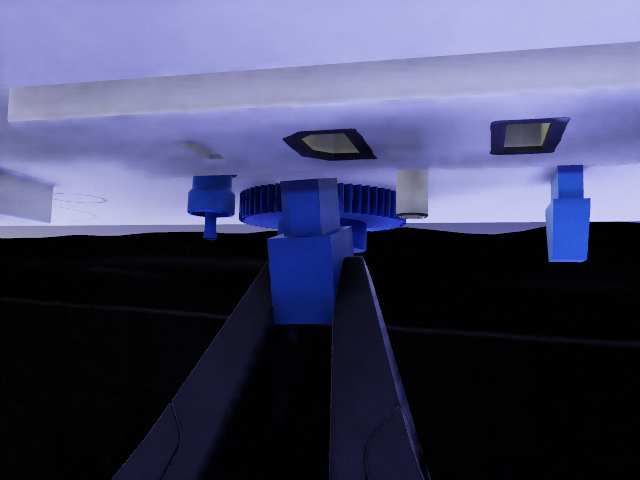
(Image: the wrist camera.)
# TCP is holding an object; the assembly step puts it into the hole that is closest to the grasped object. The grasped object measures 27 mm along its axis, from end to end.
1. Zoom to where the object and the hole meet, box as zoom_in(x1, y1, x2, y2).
zoom_in(160, 90, 420, 350)
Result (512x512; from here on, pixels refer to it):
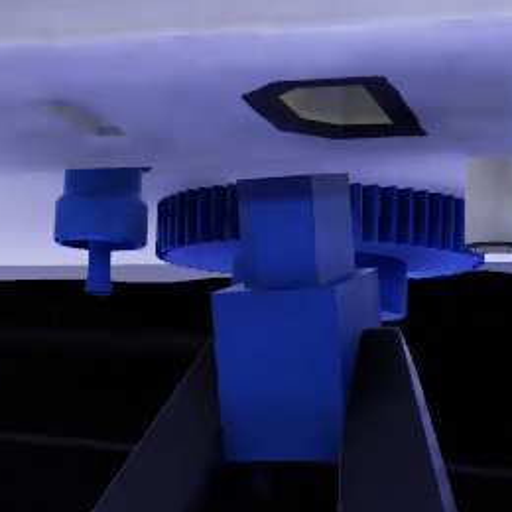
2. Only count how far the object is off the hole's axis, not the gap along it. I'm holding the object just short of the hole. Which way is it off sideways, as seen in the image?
Left.
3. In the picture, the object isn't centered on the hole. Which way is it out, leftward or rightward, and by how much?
Leftward, 4.0 mm
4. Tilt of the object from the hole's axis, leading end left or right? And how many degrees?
6 degrees left
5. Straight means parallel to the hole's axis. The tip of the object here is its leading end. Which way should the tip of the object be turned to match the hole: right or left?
Right
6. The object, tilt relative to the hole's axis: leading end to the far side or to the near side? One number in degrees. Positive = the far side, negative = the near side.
-11
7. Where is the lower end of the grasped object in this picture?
(292, 176)
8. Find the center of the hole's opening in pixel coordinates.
(334, 111)
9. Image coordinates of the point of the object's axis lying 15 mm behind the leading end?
(303, 324)
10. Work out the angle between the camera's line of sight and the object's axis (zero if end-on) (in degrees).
90
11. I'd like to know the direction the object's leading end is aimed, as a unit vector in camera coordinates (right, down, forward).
[-0.07, -0.99, -0.09]
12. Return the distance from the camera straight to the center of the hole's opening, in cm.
12.6 cm
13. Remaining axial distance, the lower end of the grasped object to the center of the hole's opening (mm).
6.7 mm
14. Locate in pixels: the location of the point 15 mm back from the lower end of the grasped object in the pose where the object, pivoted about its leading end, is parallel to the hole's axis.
(288, 325)
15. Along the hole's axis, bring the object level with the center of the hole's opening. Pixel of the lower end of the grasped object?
(294, 110)
